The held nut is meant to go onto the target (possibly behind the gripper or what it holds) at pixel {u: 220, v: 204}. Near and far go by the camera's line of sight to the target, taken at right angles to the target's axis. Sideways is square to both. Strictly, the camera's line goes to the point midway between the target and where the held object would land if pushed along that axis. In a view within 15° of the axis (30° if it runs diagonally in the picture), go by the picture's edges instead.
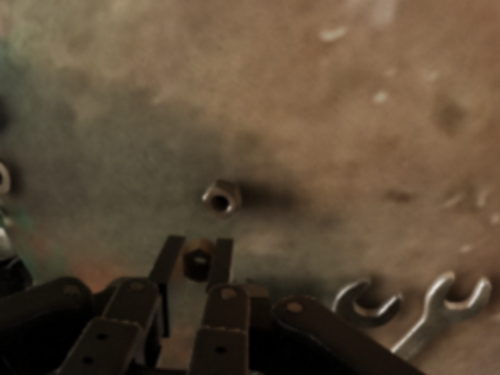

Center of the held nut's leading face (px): [201, 253]
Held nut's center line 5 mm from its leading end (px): [200, 261]
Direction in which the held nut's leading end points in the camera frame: [0.06, -0.35, 0.93]
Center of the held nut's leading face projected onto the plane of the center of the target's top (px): [217, 219]
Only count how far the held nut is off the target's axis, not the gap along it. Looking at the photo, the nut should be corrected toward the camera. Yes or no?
Yes
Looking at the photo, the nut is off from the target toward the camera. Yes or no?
No
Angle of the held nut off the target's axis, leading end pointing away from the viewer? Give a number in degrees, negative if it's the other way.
4
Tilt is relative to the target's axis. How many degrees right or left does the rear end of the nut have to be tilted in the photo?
7° left.
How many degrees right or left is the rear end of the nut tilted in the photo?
7° right.
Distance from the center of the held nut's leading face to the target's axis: 8.1 mm
